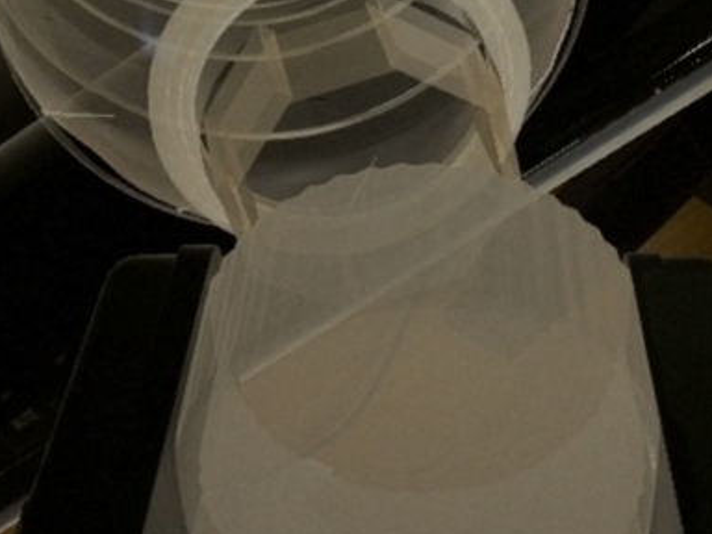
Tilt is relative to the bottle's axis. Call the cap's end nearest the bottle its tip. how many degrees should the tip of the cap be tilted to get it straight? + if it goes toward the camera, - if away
+7.5°
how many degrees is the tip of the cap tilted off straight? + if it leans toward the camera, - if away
-7.5°
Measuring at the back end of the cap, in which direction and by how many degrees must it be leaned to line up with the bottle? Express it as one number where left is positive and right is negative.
-11.7°
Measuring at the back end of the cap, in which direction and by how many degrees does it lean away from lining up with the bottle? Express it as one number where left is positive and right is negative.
+11.7°
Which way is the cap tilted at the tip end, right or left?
Right
